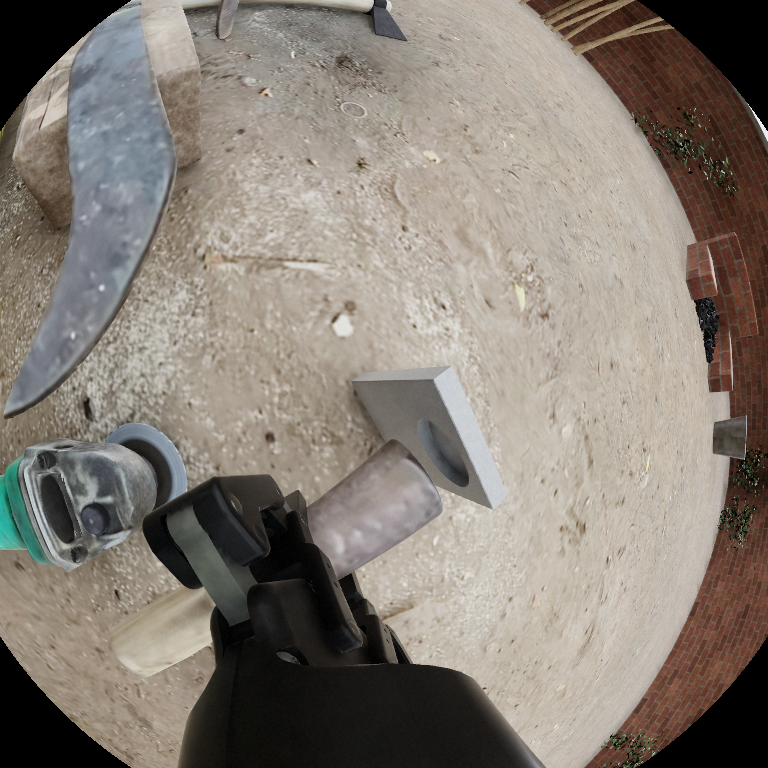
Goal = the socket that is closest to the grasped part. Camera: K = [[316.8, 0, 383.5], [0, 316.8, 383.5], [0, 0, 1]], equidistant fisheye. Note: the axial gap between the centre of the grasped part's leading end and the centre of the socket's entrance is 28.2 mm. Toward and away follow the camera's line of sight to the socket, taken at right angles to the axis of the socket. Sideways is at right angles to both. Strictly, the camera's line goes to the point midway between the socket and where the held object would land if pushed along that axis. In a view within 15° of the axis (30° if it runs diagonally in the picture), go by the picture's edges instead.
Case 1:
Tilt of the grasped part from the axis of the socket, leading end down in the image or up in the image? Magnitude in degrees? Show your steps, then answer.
Leading end at (416, 476)
50 mm back along its center line: (347, 528)
If it were straight, that would be at (348, 530)
The difference has a component of 2.4 px up in the image
At about 1.8 px/mm, that's 2.4 / 1.8 = 1.3 mm
Its back end leans asin(1.3 / 50) = 1° that way, so its leading end points down in the image
So: 1° down

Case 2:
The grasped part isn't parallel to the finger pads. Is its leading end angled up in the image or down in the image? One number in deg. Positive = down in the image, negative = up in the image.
-1

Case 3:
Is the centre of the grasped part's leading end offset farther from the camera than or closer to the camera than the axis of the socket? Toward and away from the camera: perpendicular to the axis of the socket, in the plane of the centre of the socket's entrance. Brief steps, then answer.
Leading end at (416, 476), socket at (442, 454)
Gap along the axis ≈ 28.2 mm
Pushed straight in, it lands at (449, 448)
Its miss has a component of 9.2 px closer to the camera
Scale that way ≈ 0.64 px/mm
Offset = 9.2 / 0.64 = 14.4 mm
So: Closer
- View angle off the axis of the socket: 67°
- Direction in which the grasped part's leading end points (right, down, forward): [0.78, -0.50, 0.38]
